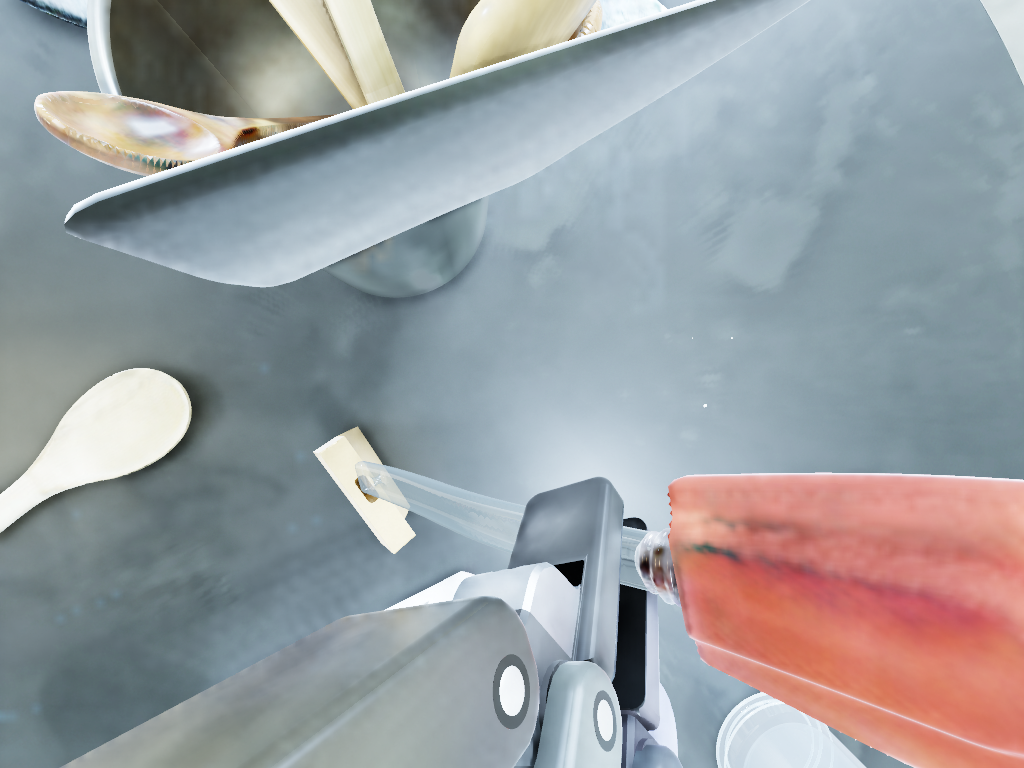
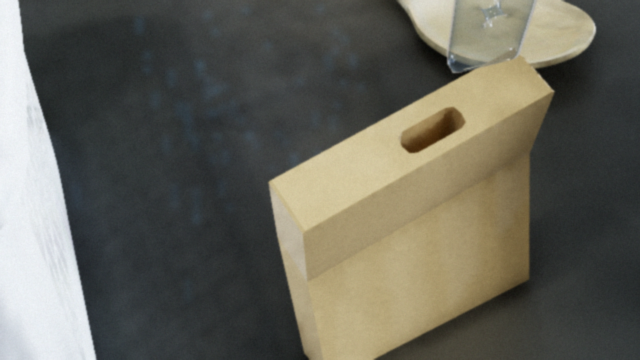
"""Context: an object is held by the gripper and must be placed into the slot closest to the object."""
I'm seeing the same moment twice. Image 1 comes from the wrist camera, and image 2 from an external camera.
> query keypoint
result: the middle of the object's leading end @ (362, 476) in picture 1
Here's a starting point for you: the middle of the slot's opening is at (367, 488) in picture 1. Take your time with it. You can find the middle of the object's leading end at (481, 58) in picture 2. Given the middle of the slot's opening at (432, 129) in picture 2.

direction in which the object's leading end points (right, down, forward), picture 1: [-0.62, 0.08, 0.78]
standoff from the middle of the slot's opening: 20.2 mm
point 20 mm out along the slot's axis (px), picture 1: (375, 492)
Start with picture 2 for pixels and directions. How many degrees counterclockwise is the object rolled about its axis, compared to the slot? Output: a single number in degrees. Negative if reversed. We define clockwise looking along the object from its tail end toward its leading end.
-18
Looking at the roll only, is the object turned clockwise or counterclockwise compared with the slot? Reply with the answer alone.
clockwise
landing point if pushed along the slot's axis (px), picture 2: (469, 107)
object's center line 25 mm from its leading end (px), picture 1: (380, 480)
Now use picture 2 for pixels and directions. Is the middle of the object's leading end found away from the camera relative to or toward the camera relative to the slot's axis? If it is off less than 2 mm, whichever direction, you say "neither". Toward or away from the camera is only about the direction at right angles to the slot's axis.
away
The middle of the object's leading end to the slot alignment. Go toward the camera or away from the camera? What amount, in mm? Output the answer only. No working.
toward, 8.3 mm
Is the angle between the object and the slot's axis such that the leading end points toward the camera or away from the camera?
away
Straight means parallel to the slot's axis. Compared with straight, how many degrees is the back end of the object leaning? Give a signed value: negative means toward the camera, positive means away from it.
-8°
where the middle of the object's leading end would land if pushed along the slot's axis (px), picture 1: (354, 473)
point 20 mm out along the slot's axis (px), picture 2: (440, 82)
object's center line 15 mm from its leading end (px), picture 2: (491, 24)
